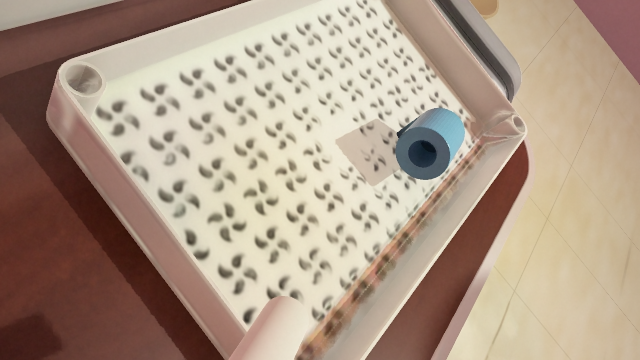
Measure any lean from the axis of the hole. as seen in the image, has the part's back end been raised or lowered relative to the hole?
it's been raised.
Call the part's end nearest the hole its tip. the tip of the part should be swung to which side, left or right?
right
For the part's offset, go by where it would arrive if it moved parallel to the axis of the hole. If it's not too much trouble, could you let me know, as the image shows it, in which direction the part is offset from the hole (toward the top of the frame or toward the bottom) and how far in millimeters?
Toward the top of the frame, 3 mm
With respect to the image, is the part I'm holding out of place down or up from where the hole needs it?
up
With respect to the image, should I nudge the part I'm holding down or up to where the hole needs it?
down
